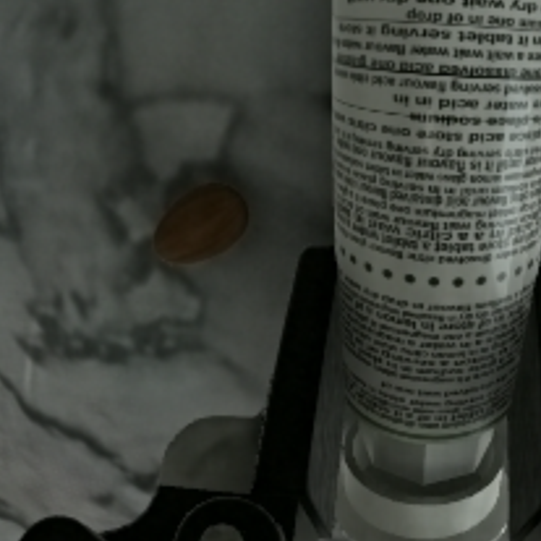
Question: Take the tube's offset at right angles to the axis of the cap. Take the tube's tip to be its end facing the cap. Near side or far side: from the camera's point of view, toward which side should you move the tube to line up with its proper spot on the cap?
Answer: Near side

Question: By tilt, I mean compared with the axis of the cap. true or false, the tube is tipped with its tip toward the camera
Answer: false
